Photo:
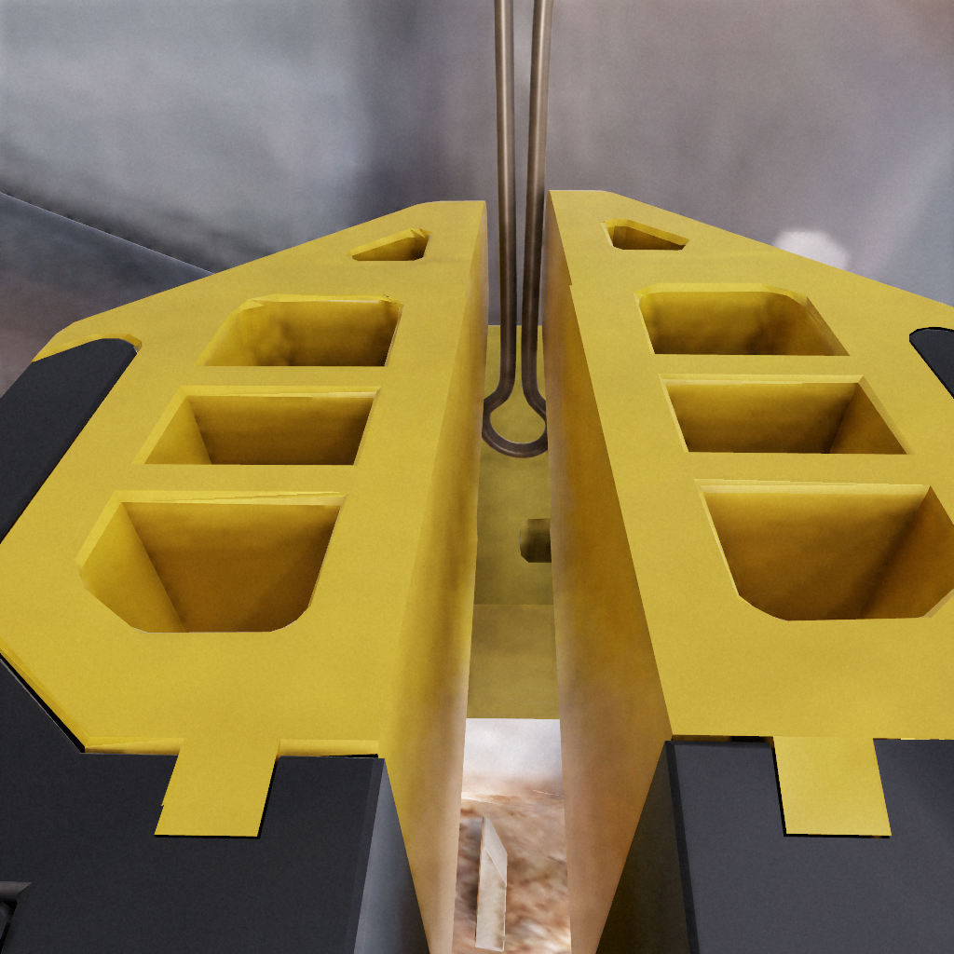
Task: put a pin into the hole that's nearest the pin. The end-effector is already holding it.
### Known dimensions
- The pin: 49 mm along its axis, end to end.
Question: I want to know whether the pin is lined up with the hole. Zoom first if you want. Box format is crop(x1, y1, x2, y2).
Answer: crop(230, 90, 760, 620)
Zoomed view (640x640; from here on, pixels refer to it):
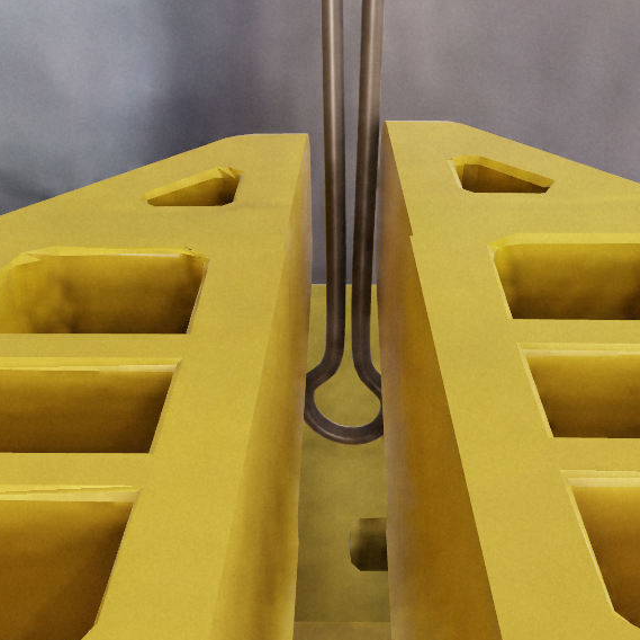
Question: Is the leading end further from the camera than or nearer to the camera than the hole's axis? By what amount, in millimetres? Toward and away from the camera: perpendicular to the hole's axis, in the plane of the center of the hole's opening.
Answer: 0 mm
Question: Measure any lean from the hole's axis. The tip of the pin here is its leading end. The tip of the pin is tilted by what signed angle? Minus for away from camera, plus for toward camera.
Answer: +18°
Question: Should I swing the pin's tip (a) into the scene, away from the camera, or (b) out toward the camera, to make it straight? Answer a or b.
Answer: a
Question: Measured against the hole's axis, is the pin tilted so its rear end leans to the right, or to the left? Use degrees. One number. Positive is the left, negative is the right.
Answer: 1
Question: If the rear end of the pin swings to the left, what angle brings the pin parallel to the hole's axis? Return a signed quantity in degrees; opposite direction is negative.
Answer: -1
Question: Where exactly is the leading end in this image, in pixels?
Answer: (346, 442)
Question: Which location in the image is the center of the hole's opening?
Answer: (416, 542)
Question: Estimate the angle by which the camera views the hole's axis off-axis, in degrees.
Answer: 28
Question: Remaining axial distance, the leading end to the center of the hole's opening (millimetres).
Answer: 16 mm
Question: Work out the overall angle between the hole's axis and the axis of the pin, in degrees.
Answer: 18
